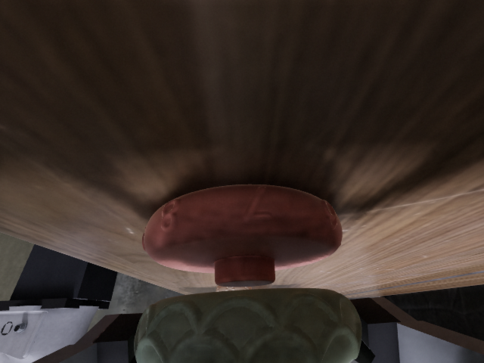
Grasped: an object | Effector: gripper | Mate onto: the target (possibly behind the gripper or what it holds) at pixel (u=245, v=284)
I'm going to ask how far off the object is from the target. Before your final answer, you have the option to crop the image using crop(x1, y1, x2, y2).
crop(110, 73, 400, 363)
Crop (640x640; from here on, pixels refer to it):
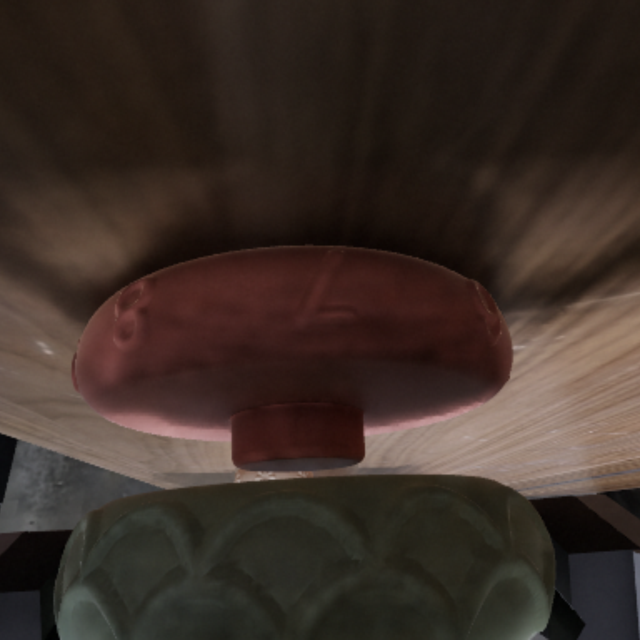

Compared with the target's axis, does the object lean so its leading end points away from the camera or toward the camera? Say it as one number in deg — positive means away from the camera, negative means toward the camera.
0

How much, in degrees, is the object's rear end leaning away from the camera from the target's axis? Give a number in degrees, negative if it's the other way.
0

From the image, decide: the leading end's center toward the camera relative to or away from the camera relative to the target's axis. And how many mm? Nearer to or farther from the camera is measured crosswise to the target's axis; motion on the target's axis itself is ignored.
Can't tell exactly from this view: somewhere between 26.0 mm toward and 13.0 mm toward. A closer look or another angle would help.
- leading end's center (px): (302, 494)
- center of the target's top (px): (299, 465)
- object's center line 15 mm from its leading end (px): (308, 614)
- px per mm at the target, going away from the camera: 0.6
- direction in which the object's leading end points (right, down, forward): [-0.05, -0.85, 0.52]
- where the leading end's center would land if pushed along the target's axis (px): (300, 454)
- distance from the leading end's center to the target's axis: 16.7 mm
